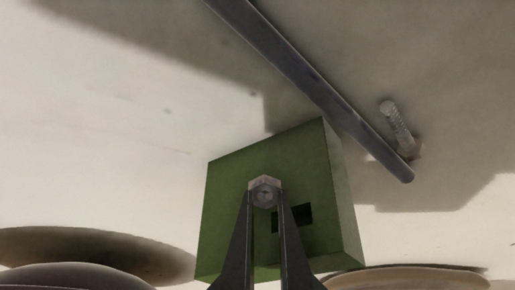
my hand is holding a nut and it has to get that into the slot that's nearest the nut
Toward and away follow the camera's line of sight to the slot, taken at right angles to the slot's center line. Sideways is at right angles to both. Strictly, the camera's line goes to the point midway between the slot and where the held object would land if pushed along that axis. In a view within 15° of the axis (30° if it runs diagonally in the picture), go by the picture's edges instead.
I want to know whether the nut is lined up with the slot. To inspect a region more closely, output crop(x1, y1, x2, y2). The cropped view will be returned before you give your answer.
crop(220, 170, 330, 280)
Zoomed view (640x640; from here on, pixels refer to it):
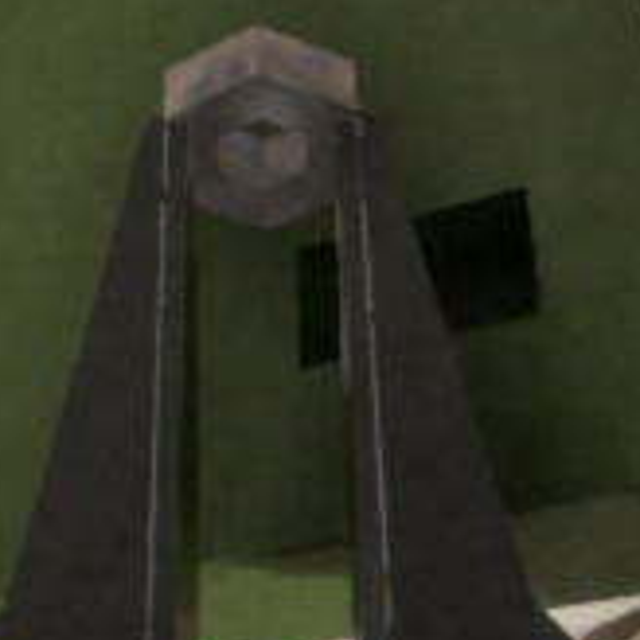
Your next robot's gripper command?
Tilt the nut's tail end 10° down in the image and 11° toward the camera, pivoting on its leading end. Twist it 10° clockwise, as seen from its tail end. Move the nut 2.5 mm toward the camera. Then guide it straight in.
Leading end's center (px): x=312, y=184
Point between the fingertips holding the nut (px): x=263, y=99
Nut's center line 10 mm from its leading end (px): x=217, y=79
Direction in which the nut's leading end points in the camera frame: [0.56, 0.67, 0.48]
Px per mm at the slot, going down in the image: 16.5
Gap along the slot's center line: 9.7 mm
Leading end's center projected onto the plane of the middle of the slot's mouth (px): x=395, y=242
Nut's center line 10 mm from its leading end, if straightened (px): x=216, y=116
